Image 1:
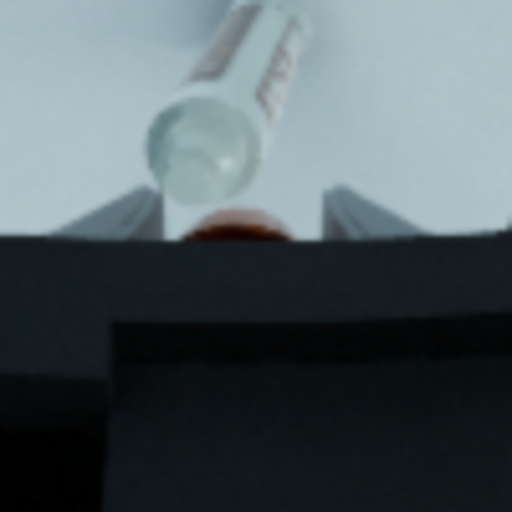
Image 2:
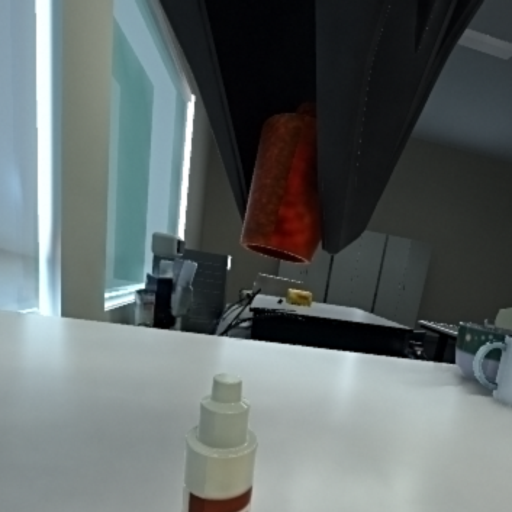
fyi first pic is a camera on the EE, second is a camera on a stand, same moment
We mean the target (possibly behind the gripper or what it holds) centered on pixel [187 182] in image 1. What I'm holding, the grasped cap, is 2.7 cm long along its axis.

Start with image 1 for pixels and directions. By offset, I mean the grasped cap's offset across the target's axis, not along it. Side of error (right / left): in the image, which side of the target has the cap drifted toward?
Right
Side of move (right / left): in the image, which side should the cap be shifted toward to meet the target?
Left
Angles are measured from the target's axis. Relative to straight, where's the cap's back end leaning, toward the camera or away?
It's leaning toward the camera.
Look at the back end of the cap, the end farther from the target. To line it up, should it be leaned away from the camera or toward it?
Away
